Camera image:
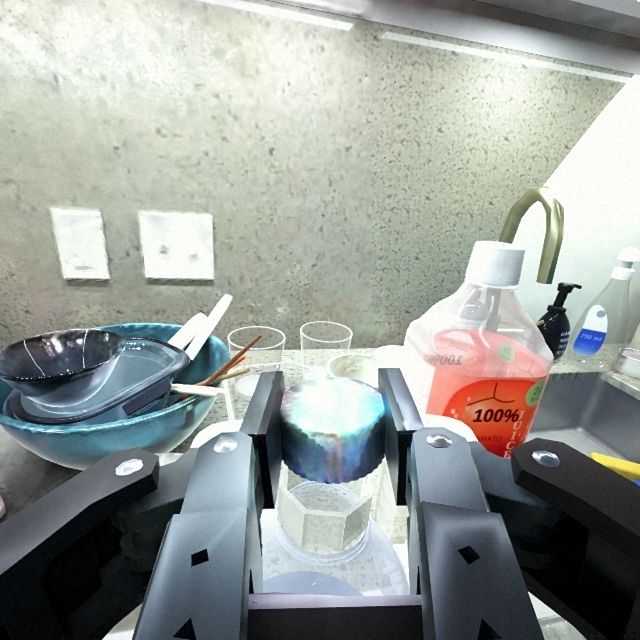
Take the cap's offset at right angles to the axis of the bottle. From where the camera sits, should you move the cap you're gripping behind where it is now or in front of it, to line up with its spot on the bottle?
In front
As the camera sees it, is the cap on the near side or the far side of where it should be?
the far side
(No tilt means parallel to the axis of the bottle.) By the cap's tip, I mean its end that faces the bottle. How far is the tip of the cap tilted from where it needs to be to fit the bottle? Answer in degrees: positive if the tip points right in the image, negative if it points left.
+6°
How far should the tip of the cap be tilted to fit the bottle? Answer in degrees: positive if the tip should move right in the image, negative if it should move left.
-6°
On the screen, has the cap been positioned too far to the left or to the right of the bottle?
It has been positioned too far to the right.
